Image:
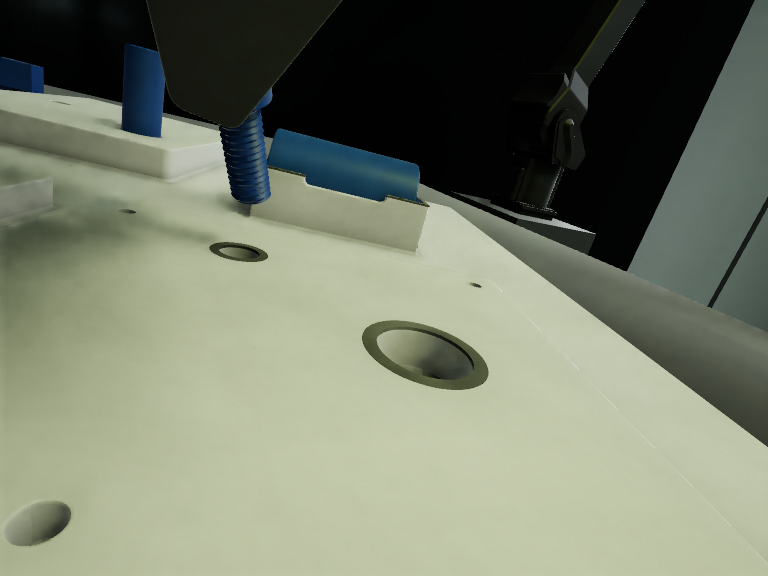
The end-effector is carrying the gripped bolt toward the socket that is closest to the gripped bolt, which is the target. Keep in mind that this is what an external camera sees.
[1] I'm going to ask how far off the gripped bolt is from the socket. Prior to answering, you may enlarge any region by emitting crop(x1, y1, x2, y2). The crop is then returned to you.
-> crop(140, 100, 360, 320)
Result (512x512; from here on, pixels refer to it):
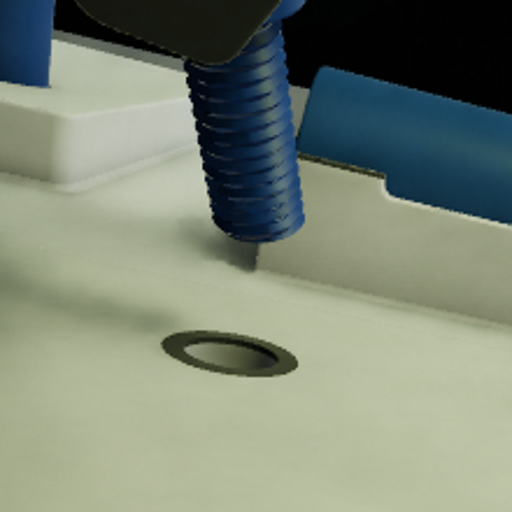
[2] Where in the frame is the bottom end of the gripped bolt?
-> (259, 219)
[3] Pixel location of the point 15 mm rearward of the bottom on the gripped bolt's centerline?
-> (235, 62)
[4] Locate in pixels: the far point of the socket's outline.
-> (233, 338)
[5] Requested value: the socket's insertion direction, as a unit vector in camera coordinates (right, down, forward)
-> [-0.25, 0.91, 0.33]
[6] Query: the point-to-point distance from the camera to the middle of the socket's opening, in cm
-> 10.1 cm
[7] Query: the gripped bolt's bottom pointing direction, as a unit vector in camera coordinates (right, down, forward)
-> [-0.09, 0.70, 0.71]
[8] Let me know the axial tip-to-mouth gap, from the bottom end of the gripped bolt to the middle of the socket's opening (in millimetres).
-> 13.2 mm
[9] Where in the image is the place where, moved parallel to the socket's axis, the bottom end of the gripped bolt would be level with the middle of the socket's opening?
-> (239, 353)
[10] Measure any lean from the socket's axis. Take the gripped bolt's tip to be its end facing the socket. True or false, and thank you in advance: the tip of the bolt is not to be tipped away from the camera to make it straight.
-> True
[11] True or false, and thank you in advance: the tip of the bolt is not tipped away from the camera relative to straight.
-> False
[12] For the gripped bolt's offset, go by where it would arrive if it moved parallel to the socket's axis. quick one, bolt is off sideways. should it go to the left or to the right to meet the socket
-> to the left
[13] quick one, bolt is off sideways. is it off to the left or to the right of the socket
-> to the right
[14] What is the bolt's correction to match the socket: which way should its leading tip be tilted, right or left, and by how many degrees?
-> Left, 14 degrees
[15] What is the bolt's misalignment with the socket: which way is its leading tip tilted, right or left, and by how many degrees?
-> Right, 14 degrees
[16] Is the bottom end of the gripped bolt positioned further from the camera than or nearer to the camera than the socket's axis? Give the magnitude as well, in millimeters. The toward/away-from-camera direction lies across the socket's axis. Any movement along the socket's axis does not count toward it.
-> further, 0.2 mm
